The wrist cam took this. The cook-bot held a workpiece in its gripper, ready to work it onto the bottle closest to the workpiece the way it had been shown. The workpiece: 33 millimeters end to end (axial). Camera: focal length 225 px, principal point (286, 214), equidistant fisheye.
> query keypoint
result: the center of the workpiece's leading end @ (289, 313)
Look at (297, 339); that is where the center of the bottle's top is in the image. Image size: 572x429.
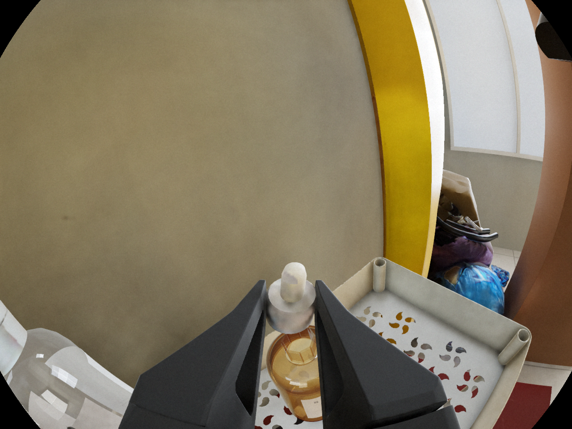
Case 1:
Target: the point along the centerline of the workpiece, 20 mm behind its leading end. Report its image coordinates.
(289, 289)
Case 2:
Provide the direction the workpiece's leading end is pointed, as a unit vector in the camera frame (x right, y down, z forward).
[0.01, 0.86, 0.52]
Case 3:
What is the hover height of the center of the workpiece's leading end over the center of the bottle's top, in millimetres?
19
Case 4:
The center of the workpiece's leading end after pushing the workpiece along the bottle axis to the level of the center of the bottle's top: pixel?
(296, 333)
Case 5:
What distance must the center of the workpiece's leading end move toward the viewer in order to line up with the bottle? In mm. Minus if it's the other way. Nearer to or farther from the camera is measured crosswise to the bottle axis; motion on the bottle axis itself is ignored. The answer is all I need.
4
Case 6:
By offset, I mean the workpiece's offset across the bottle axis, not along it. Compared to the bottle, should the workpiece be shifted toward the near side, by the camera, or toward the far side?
Toward the near side, 4 mm.
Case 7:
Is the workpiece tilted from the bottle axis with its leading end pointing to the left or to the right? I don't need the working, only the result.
left
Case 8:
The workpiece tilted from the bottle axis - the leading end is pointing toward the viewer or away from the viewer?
away
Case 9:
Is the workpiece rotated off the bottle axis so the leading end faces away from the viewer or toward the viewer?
away
